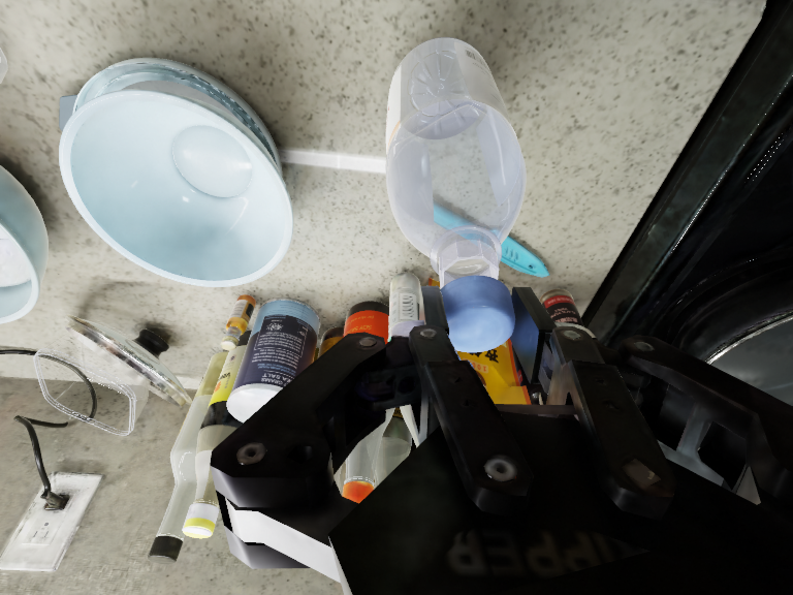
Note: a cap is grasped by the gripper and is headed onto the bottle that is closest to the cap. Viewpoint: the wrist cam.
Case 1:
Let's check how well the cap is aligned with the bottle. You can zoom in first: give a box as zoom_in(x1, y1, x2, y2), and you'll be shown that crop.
zoom_in(400, 190, 530, 320)
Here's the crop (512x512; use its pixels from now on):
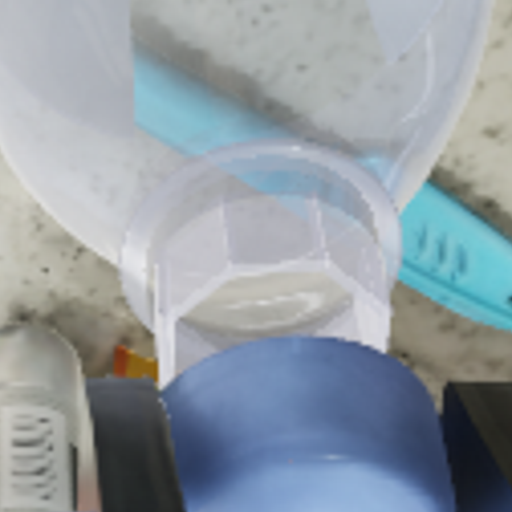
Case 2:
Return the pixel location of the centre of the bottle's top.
(273, 350)
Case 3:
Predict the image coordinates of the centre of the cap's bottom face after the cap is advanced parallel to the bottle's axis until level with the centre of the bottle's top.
(271, 363)
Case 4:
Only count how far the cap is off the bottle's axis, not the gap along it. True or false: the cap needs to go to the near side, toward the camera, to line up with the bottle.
True
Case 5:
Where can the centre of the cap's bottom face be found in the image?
(284, 443)
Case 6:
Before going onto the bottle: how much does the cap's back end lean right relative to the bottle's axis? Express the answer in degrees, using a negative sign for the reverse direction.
0
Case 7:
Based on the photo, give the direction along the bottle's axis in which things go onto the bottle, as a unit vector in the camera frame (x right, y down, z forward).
[0.02, -0.70, 0.72]
